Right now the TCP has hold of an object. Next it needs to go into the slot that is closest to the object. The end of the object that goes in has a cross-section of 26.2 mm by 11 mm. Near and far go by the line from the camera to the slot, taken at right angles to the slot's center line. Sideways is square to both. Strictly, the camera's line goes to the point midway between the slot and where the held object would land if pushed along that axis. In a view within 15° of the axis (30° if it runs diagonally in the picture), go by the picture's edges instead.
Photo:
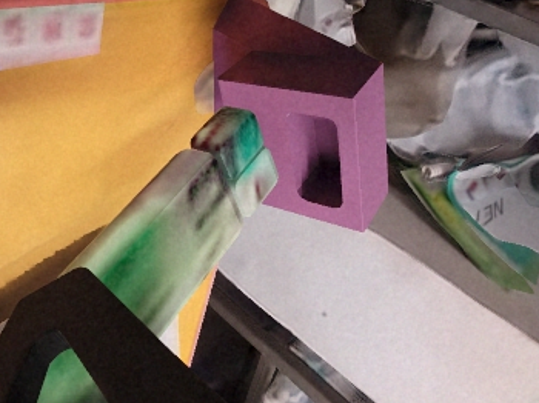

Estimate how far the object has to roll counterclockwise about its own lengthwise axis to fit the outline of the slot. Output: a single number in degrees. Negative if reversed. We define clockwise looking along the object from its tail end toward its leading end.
-3
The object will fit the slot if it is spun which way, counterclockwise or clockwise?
clockwise
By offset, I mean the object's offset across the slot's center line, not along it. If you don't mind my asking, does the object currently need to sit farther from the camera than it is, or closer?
farther
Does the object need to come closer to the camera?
No.
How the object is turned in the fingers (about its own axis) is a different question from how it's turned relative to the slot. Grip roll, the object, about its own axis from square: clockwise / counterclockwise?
clockwise
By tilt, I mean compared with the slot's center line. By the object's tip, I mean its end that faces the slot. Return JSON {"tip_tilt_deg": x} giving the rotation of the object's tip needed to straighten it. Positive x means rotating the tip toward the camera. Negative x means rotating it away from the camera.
{"tip_tilt_deg": -10}
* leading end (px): [255, 141]
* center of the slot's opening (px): [315, 162]
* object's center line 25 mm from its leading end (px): [199, 206]
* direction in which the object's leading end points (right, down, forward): [0.58, -0.61, 0.54]
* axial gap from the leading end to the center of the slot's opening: 10.5 mm
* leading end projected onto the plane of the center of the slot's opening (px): [275, 121]
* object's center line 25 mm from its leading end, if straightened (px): [201, 196]
